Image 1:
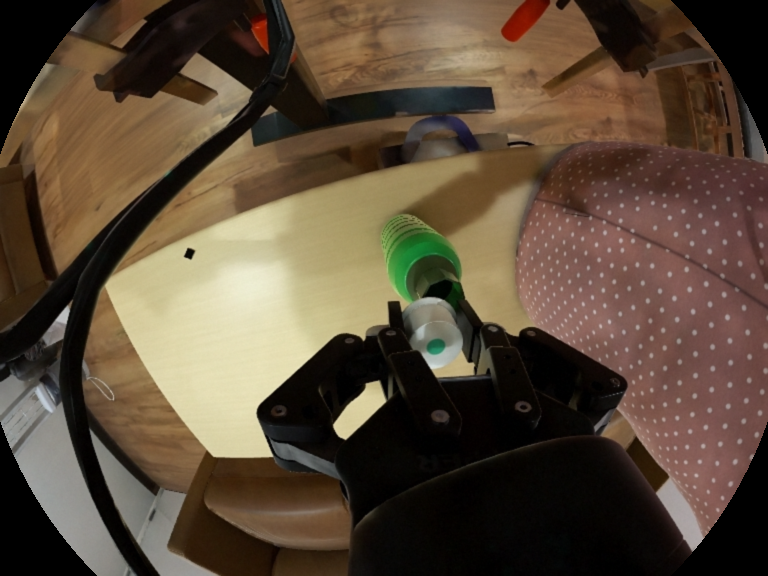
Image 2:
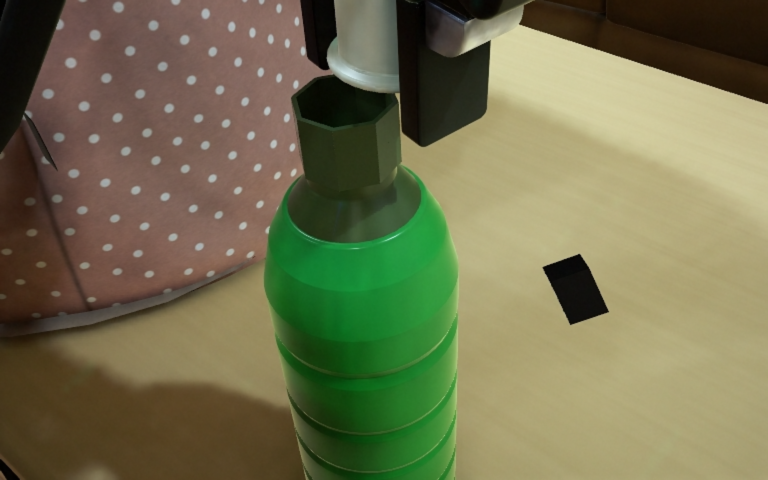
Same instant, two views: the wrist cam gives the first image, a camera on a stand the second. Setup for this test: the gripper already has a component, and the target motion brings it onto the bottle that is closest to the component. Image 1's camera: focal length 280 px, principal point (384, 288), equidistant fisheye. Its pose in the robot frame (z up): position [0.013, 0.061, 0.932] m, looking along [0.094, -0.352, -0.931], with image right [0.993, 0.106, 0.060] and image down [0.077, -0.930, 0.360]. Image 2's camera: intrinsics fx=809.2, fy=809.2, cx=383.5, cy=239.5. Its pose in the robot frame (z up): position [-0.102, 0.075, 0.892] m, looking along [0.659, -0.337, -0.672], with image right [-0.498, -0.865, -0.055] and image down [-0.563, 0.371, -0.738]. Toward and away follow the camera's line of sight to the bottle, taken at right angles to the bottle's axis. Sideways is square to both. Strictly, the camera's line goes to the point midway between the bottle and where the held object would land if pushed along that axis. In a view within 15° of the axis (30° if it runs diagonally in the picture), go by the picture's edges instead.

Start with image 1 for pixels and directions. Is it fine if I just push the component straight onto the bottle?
Not yet. Move the component 15.8 mm to the right and 2.1 mm toward the viewer. Then guide it straight on.

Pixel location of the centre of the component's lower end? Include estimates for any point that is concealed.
(427, 324)

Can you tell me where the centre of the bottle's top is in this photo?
(443, 299)

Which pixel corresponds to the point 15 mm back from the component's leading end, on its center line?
(432, 338)

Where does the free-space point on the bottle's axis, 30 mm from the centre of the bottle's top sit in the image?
(457, 321)

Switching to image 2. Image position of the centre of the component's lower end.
(399, 56)

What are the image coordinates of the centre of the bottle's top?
(344, 99)

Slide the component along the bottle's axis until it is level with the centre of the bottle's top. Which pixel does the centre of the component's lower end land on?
(402, 106)

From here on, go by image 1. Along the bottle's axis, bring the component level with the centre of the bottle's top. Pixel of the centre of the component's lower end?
(422, 313)
